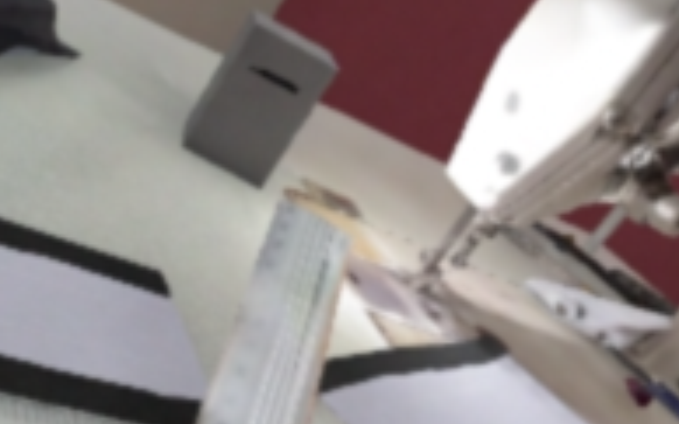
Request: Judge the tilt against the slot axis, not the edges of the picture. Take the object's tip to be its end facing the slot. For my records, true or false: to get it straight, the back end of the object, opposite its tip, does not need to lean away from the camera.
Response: True

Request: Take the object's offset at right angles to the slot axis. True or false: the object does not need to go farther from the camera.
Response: False

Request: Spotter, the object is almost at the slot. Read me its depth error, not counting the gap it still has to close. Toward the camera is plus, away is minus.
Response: +3.3 mm

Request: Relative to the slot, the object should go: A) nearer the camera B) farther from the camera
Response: B

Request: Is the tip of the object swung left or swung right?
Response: It's swung right.

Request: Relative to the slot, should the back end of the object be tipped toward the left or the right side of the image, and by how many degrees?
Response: Toward the right side, 19 degrees

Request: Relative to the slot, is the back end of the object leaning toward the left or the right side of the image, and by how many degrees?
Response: Toward the left side, 19 degrees
